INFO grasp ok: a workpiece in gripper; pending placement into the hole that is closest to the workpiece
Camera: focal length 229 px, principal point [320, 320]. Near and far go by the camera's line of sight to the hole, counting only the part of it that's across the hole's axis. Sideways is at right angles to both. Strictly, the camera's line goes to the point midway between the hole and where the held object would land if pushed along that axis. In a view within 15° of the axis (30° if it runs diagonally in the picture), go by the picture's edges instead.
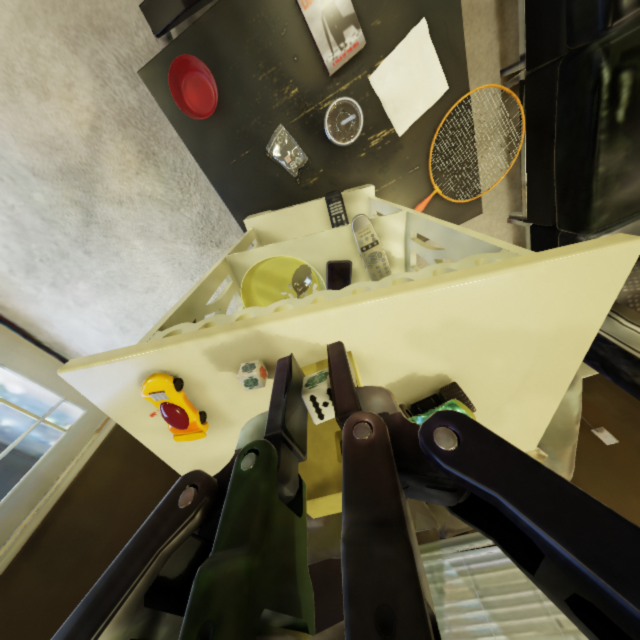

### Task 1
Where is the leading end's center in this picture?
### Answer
[330, 408]

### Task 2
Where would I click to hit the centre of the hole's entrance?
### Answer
[350, 442]

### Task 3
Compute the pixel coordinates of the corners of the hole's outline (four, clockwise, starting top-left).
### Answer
[334, 432], [362, 423], [369, 455], [338, 463]

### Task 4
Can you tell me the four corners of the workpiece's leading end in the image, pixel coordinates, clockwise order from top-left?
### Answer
[313, 405], [343, 393], [349, 412], [314, 426]

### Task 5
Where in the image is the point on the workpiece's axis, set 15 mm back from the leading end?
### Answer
[318, 380]

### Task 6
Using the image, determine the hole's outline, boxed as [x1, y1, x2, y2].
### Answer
[334, 423, 369, 463]

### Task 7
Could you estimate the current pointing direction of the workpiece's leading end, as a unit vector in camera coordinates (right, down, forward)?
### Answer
[0.36, 0.91, 0.22]

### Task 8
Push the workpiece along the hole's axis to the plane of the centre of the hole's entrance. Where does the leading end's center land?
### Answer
[350, 443]

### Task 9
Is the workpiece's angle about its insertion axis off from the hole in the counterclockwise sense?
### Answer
Yes.

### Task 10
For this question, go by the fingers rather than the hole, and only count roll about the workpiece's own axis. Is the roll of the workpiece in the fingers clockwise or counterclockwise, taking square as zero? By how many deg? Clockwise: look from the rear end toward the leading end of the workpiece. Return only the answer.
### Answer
Counterclockwise, 9.3°

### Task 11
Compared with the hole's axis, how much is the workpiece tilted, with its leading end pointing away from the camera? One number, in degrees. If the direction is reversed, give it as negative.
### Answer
-17.5

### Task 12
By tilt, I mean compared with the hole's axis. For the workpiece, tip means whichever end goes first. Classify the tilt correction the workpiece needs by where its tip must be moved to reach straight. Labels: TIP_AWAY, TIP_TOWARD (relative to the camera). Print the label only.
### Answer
TIP_AWAY

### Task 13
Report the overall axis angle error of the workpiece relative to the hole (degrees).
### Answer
18.7°
